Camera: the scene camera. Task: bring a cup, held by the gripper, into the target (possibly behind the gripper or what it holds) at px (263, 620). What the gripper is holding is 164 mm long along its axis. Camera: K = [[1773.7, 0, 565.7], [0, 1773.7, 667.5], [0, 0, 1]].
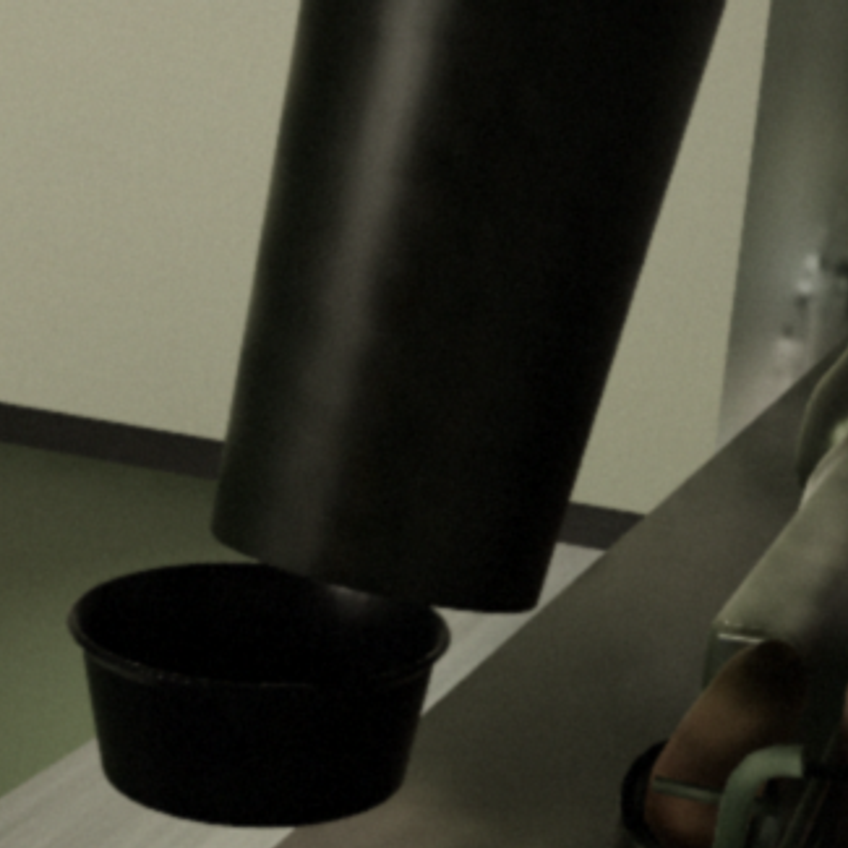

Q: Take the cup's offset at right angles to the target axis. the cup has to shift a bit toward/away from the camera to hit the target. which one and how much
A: away, 25 mm

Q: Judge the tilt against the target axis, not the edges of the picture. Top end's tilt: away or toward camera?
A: away

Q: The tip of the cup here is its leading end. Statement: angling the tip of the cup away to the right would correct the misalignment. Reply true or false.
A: true

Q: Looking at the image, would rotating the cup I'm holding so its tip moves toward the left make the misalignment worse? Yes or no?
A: Yes

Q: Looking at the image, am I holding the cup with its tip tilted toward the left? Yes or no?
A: Yes

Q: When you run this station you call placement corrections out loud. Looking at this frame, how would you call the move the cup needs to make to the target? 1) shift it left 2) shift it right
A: 1

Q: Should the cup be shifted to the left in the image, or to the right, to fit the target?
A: It should be shifted to the left.

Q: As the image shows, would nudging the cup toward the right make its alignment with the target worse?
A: Yes
